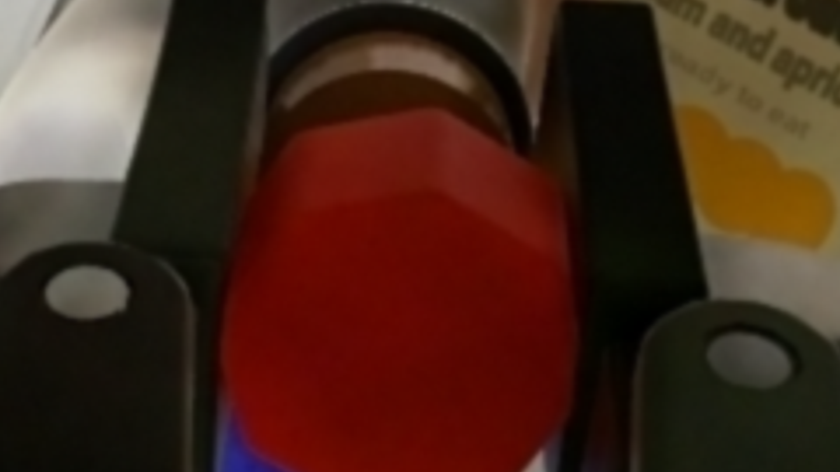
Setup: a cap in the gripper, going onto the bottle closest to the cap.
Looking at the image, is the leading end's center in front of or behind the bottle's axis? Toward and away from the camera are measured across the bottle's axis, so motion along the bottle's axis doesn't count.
behind
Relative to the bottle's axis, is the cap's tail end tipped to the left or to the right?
left
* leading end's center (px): (401, 270)
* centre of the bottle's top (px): (386, 196)
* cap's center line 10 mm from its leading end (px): (401, 337)
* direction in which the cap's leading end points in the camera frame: [0.07, -0.41, 0.91]
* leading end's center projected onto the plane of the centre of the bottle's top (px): (398, 203)
